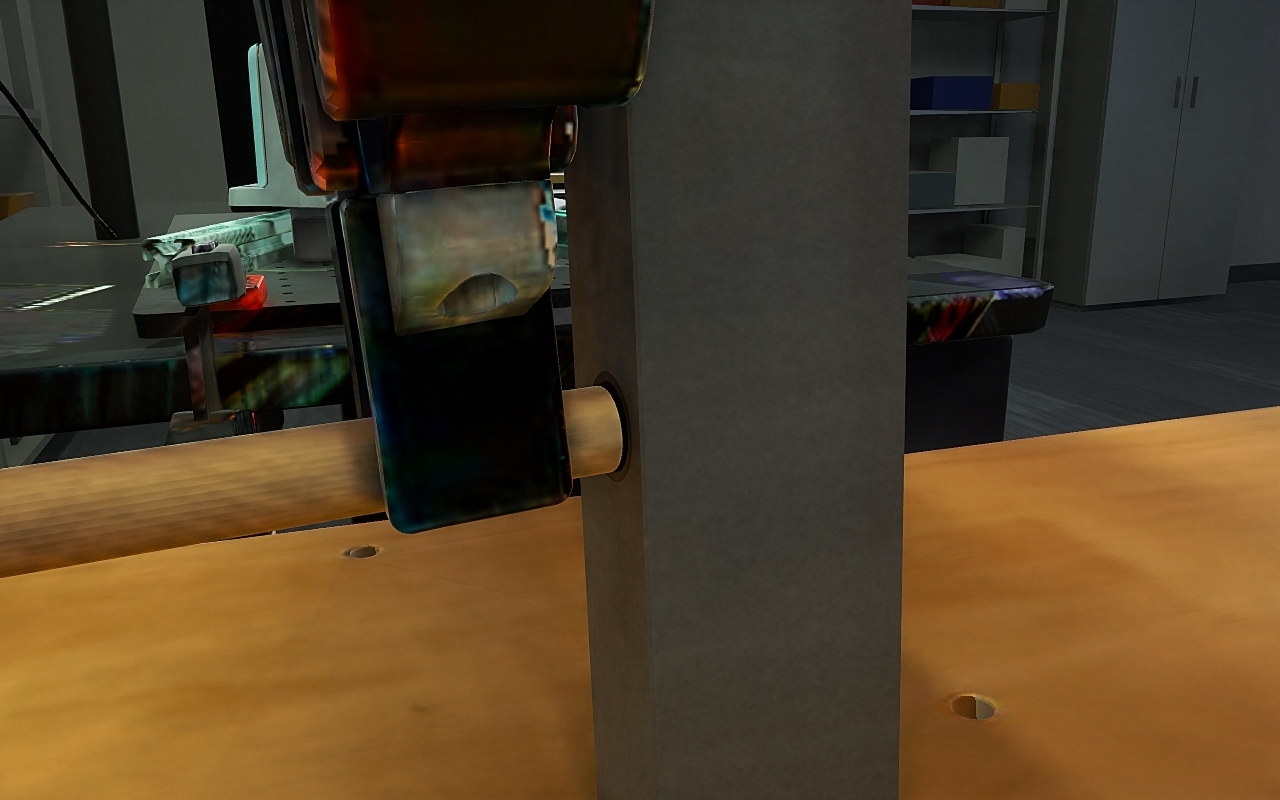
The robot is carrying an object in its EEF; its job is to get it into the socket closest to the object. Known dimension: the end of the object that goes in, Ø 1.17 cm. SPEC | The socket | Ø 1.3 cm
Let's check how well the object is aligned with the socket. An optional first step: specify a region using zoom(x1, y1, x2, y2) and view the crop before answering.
zoom(540, 330, 710, 500)
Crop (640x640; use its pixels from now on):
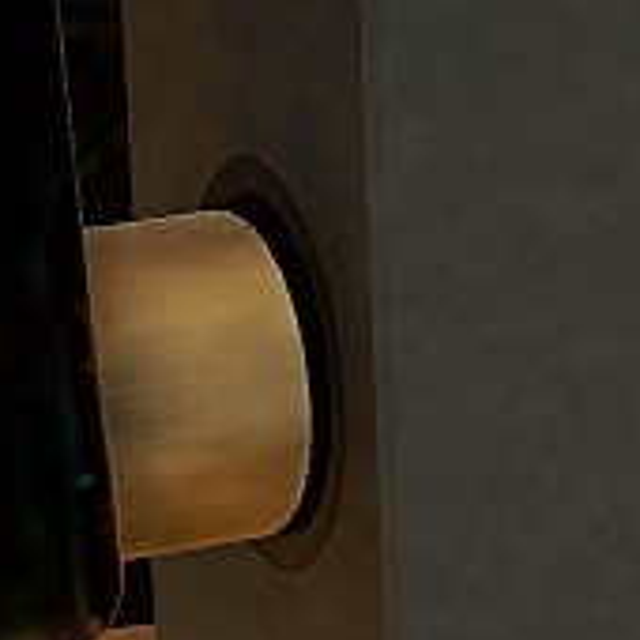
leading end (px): [258, 370]
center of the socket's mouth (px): [263, 364]
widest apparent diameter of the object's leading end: 327 px
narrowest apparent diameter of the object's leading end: 105 px
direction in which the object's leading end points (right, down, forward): [0.92, -0.14, 0.36]
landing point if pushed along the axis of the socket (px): [326, 361]
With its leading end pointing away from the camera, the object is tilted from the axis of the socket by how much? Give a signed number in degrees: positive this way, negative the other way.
-2
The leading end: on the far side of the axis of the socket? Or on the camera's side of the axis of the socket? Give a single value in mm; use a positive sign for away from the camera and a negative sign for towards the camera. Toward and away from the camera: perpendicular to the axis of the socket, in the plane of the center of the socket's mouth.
-6.3
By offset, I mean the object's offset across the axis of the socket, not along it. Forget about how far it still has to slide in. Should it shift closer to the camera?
No
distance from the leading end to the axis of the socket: 6.3 mm
